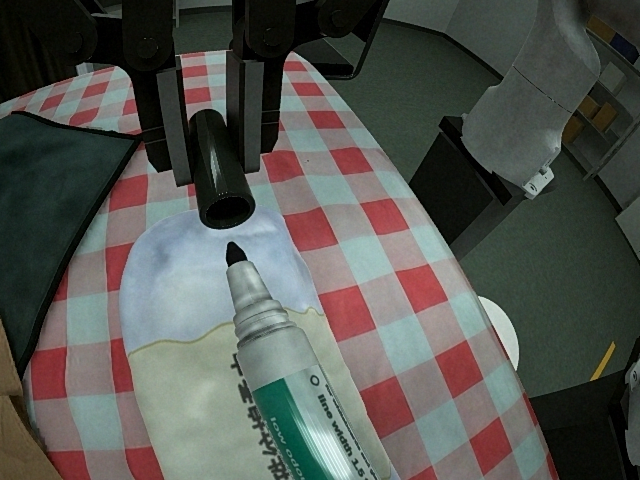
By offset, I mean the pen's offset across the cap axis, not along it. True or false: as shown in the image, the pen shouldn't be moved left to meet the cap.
True

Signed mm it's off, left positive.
2 mm

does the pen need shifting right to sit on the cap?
yes

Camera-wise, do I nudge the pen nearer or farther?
farther

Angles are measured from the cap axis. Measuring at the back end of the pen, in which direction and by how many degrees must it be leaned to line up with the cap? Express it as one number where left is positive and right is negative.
+3°

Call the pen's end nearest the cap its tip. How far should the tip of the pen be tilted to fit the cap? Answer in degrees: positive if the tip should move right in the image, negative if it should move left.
+3°

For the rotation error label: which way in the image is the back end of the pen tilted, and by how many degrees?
Right, 3°
